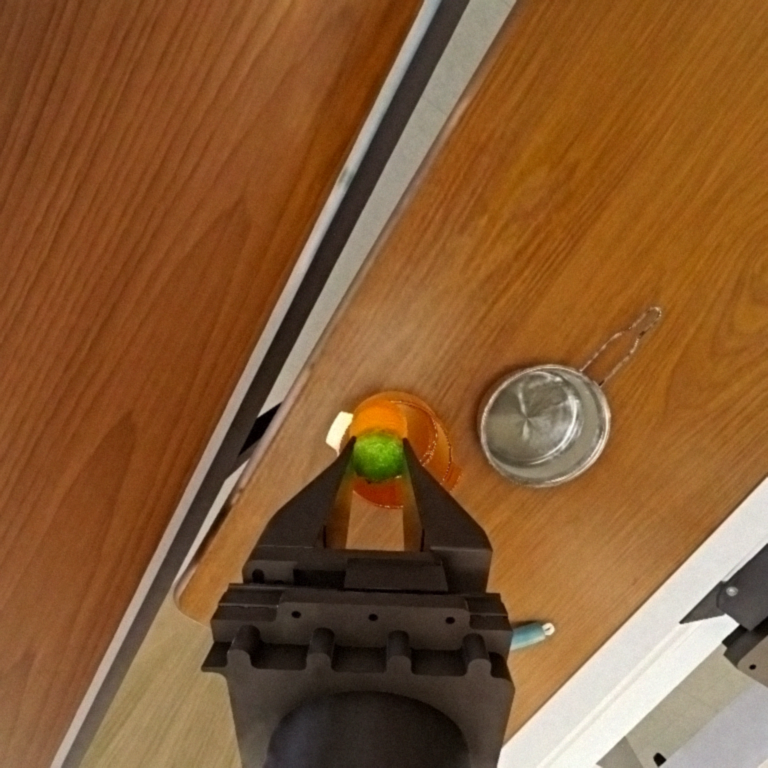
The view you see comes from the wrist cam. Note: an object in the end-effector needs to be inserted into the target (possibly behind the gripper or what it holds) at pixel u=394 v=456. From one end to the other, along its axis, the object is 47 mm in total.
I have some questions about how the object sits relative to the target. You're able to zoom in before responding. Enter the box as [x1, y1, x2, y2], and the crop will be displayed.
[200, 260, 530, 590]
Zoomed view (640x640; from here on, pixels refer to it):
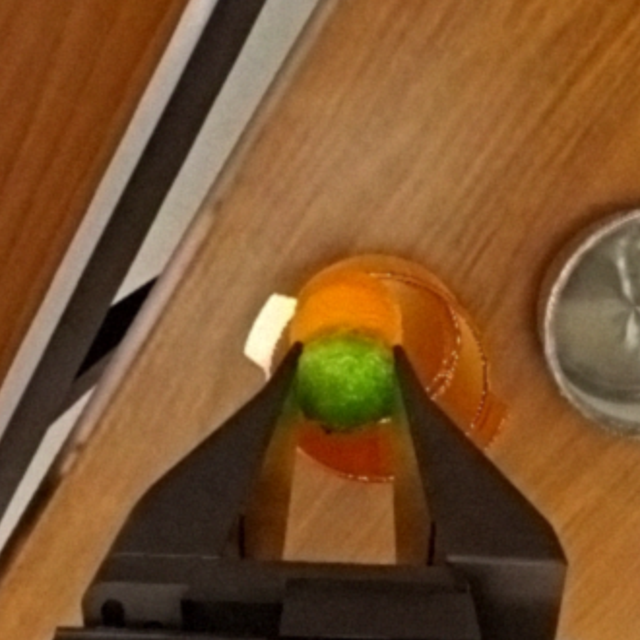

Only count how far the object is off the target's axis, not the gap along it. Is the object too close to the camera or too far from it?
Too close

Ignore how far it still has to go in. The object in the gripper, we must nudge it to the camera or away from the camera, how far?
Away from the camera, 26.4 mm.

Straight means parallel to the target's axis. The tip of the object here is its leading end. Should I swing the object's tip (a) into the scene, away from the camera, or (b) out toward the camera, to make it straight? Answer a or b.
a
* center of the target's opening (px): [377, 381]
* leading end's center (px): [347, 317]
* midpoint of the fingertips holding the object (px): [351, 360]
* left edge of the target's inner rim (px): [270, 381]
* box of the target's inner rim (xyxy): [271, 279, 483, 477]
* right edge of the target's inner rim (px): [484, 381]
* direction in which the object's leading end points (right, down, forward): [0.01, -0.31, 0.95]
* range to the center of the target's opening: 20.7 cm
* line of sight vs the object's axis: 26°
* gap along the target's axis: 4.8 mm
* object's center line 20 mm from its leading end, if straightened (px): [345, 338]
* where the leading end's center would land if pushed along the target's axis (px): [347, 313]
